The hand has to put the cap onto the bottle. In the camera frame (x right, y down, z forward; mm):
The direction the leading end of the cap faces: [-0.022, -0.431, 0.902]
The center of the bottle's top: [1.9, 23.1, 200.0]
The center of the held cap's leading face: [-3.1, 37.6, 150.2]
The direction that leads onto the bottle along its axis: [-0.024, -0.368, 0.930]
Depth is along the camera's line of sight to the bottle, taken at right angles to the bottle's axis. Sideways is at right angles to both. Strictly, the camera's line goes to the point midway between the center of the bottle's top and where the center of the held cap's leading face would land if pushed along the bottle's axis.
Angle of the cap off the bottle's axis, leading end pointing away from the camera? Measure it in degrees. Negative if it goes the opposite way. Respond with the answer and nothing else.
-4

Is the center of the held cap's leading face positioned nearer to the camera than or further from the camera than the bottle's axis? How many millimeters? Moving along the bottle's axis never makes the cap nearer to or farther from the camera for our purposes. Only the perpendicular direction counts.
Nearer, 5.0 mm

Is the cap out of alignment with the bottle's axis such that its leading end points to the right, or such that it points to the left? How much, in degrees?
0°

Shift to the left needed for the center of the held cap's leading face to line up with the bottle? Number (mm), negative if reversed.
-6.1
